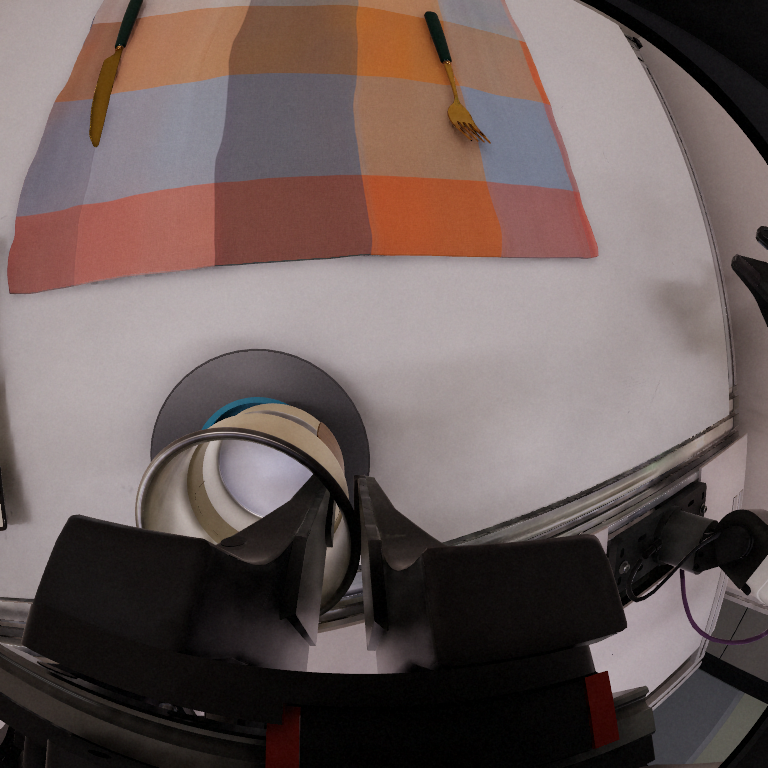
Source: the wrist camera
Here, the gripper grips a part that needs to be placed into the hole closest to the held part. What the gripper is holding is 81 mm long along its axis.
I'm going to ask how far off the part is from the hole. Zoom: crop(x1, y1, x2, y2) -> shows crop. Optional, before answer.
crop(80, 270, 400, 590)
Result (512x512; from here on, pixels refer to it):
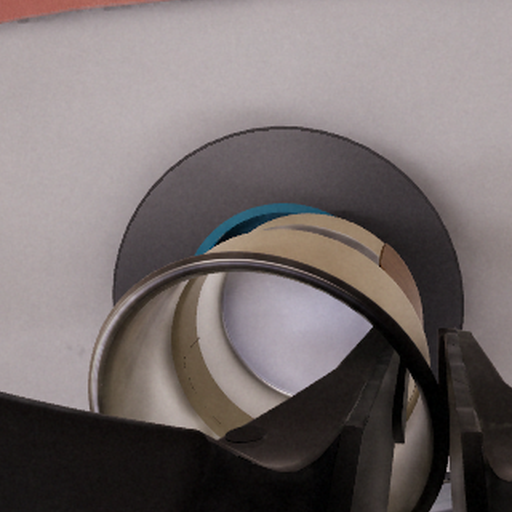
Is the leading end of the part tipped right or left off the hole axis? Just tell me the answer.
right
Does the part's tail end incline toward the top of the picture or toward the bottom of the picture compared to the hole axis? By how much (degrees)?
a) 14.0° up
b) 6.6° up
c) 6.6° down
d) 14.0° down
c
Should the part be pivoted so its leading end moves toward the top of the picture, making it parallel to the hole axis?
no
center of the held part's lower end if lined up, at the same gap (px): [284, 320]
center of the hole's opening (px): [286, 311]
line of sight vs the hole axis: 12.6°
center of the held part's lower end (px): [315, 313]
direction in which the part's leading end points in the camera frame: [-0.11, -0.12, 0.99]
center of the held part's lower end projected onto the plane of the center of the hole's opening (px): [315, 304]
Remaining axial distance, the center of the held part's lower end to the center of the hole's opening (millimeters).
Hard to tell when looking along the axis: probably 7 to 30 mm. A look from the side would settle it.
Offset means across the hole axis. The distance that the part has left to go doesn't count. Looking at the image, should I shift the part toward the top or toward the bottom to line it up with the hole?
Shift it toward the bottom of the image.
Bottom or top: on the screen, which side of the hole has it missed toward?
top
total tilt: 12.0°
